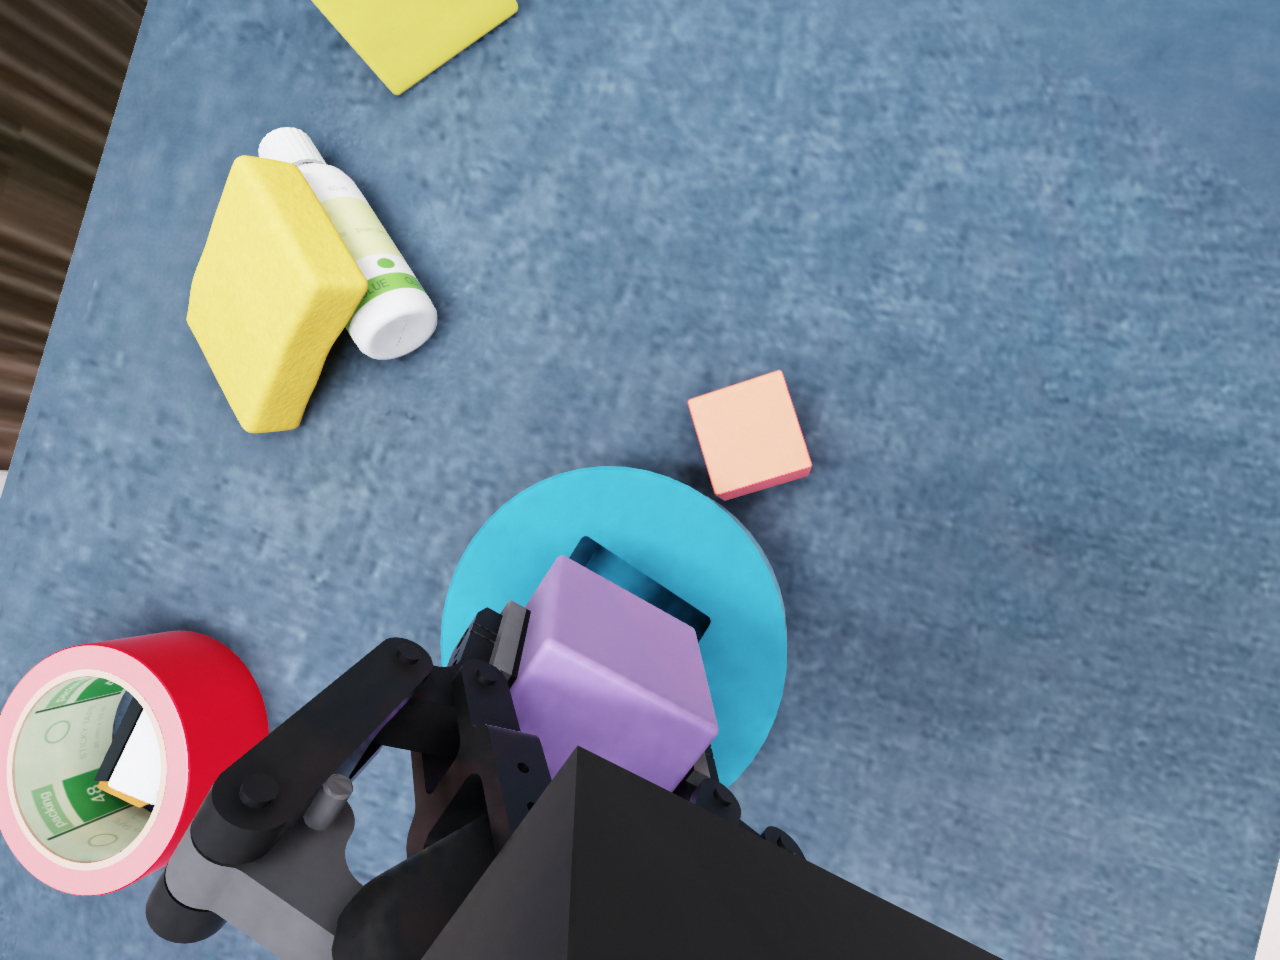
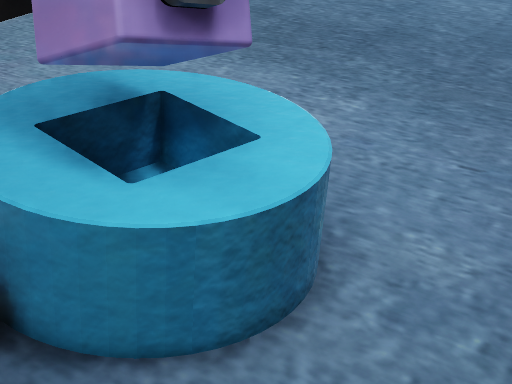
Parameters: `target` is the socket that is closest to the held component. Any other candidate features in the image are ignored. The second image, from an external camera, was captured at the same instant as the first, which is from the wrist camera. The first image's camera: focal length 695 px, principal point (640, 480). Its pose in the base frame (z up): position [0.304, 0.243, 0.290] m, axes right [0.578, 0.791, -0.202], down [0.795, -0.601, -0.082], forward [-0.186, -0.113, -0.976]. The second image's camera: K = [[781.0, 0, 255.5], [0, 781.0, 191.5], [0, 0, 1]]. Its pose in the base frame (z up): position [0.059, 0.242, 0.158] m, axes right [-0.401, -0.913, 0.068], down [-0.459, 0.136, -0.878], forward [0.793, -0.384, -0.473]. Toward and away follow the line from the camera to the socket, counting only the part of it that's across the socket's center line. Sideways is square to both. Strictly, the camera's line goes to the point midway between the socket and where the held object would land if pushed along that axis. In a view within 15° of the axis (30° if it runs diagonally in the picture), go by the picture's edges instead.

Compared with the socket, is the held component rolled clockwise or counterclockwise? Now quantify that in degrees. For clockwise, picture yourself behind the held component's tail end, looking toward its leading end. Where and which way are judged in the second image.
Clockwise, 2 deg
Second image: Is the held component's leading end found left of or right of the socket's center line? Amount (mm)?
Left, 1.2 mm
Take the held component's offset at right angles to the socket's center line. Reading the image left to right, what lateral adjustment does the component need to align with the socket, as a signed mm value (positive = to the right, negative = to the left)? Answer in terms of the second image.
+1.2 mm
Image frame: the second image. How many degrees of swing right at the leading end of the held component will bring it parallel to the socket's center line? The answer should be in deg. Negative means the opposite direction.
-5
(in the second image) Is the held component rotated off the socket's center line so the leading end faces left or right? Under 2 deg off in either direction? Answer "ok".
Right
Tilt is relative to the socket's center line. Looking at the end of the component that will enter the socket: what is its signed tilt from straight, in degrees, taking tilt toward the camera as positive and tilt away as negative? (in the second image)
26°
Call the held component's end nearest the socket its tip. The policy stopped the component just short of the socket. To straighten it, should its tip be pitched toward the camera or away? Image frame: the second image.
Its tip should be pitched away from the camera.
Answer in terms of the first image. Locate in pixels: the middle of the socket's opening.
(604, 643)
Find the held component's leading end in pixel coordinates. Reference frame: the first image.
(586, 653)
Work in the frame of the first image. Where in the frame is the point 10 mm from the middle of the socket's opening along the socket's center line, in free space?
(597, 648)
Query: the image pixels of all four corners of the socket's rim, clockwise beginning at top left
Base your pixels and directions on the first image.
(584, 533), (713, 619), (625, 758), (501, 666)
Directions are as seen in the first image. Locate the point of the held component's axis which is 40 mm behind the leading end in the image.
(581, 736)
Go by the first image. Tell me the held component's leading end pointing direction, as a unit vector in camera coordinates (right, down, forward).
[-0.05, -0.30, 0.95]
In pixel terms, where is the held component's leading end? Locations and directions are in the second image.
(145, 56)
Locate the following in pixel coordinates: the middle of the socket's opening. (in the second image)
(148, 131)
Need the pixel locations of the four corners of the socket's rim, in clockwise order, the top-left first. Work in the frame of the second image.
(31, 124), (162, 89), (263, 137), (130, 184)
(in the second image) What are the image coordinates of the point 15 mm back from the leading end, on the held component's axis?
(141, 9)
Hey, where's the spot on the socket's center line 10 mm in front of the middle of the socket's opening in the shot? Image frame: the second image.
(148, 104)
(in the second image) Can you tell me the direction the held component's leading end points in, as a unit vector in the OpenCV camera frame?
[0.08, 1.00, 0.06]
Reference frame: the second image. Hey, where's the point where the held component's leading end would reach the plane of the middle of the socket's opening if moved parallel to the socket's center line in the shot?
(145, 131)
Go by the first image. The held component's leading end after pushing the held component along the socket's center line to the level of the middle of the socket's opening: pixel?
(607, 641)
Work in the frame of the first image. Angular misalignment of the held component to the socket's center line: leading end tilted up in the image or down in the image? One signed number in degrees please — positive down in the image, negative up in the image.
-26
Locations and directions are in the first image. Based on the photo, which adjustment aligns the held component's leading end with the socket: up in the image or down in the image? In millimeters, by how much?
Down, 0.2 mm
